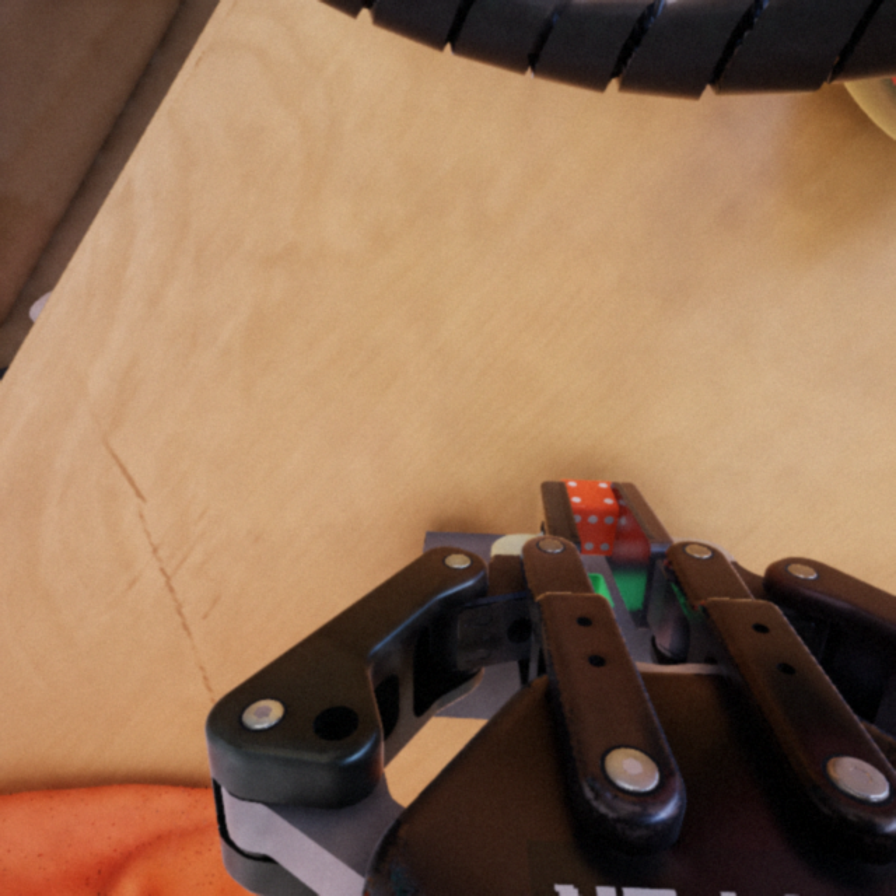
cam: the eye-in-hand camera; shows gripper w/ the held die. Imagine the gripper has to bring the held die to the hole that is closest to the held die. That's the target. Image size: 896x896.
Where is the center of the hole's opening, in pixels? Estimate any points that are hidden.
(576, 589)
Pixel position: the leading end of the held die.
(583, 540)
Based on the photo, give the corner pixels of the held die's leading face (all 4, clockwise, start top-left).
(552, 523), (606, 526), (616, 558), (558, 555)
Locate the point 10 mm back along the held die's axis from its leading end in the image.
(587, 509)
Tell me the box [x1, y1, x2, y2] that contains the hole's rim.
[544, 572, 611, 606]
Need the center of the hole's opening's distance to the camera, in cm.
17.8 cm
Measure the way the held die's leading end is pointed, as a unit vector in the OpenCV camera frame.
[-0.02, 0.90, 0.44]
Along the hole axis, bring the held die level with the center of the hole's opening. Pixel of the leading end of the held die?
(578, 580)
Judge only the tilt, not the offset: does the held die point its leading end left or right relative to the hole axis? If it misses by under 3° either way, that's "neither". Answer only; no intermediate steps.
neither
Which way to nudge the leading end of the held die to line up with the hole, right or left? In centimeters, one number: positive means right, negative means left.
0.0
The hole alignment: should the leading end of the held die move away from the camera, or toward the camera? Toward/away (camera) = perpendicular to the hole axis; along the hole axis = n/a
toward
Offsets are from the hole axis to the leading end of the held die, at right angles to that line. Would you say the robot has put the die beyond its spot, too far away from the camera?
Yes
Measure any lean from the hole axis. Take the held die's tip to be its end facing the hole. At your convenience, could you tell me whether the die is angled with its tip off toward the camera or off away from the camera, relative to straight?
Away
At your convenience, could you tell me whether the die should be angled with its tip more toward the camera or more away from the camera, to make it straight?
Toward
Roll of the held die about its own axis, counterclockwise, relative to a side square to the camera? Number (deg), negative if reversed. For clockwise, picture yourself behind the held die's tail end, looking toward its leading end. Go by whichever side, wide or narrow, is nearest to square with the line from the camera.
12
